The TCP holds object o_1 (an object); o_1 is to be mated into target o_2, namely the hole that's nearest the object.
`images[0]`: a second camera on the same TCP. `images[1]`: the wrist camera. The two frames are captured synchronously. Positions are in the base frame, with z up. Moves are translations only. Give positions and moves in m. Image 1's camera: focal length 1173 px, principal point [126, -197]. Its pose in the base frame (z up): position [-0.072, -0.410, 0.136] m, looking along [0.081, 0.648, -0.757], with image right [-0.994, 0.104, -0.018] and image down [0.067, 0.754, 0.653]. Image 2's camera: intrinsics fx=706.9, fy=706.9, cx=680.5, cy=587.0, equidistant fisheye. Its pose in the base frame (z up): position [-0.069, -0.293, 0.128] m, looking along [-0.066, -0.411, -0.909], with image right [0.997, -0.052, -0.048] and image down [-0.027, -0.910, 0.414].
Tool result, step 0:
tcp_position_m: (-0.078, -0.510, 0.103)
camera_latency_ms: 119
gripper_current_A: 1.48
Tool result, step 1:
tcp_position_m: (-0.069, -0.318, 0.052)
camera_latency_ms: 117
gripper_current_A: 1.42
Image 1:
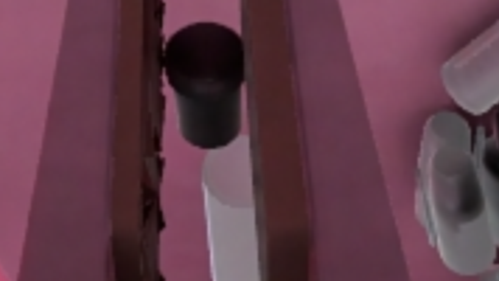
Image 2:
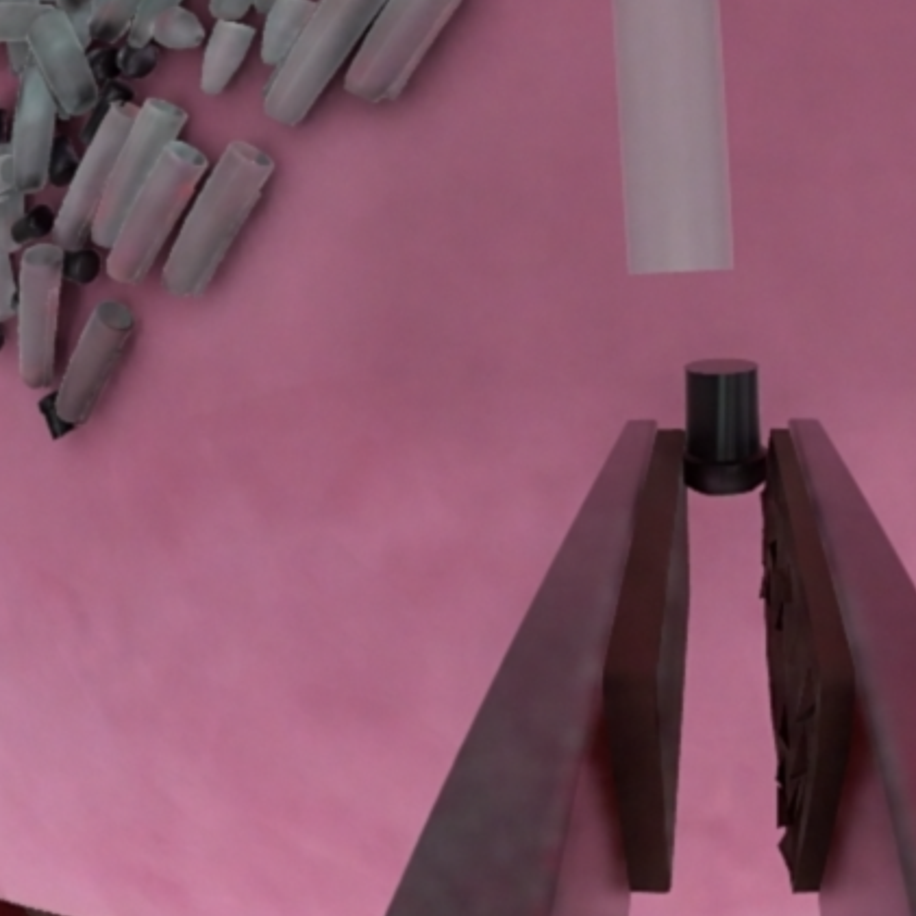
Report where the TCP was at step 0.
(-0.078, -0.510, 0.103)

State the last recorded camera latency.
117 ms

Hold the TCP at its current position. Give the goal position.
(-0.069, -0.318, 0.052)
